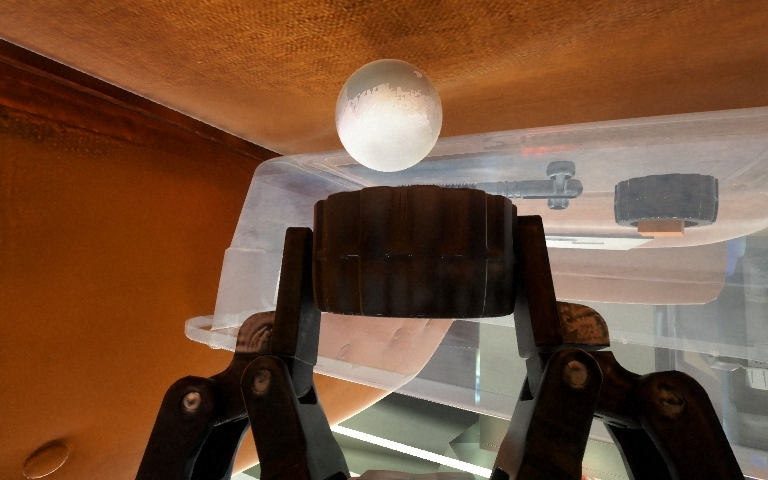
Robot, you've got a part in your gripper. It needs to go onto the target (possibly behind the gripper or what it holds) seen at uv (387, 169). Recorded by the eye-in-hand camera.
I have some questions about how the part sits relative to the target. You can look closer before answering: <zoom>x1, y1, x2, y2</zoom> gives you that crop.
<zoom>220, 50, 570, 400</zoom>
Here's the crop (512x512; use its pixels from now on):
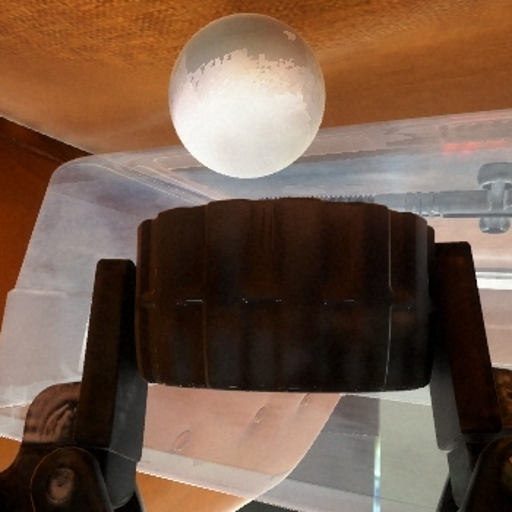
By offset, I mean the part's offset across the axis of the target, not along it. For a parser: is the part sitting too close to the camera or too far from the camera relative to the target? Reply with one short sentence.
It is too close to the camera.
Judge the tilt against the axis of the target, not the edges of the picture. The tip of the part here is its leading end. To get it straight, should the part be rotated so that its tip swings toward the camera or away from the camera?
Toward the camera
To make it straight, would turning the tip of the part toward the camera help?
Yes
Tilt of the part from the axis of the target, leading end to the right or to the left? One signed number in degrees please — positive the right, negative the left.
0
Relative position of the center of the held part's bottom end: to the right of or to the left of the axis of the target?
Right
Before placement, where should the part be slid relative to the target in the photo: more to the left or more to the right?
It should be slid more to the left.
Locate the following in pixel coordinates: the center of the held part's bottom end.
[282, 233]
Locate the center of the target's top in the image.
[244, 174]
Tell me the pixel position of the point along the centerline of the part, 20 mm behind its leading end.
[282, 327]
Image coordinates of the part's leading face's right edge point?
[427, 234]
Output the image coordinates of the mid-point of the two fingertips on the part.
[278, 251]
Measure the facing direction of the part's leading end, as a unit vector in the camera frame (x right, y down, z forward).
[0.02, -0.99, 0.13]
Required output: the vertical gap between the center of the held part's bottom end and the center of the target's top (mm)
15
